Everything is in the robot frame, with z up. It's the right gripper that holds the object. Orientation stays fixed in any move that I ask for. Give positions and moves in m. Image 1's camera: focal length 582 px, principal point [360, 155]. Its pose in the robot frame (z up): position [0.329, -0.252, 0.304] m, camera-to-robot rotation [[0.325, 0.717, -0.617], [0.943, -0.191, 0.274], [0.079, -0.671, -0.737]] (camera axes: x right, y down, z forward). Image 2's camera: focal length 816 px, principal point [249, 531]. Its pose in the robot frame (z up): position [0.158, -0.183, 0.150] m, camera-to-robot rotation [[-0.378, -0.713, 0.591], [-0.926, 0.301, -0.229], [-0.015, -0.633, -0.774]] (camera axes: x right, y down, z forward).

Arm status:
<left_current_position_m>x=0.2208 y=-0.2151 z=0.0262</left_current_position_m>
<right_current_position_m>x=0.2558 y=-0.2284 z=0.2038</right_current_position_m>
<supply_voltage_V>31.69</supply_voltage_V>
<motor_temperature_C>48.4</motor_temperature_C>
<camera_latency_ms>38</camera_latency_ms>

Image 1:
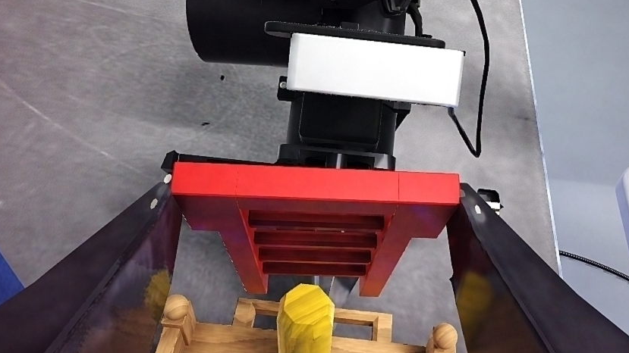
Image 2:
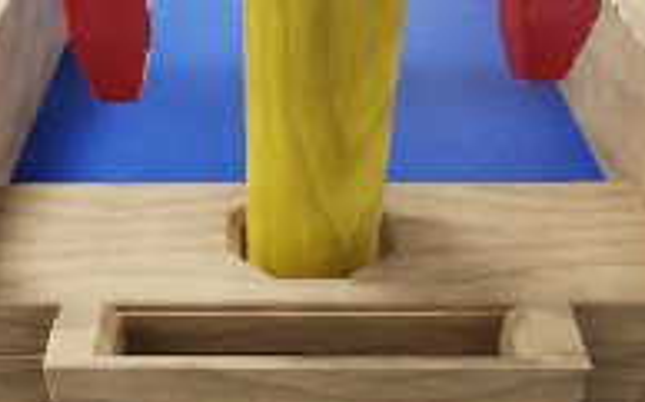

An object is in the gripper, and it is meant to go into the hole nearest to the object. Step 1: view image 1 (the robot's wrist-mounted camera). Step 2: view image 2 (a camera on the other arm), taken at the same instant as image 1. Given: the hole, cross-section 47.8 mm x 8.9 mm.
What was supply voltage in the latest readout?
31.69 V
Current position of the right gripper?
x=0.2558 y=-0.2284 z=0.2038
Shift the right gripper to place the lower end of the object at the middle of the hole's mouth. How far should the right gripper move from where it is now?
x=0.0000 y=0.0003 z=-0.0264
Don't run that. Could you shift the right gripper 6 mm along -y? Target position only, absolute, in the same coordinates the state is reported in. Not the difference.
x=0.2558 y=-0.2344 z=0.2038
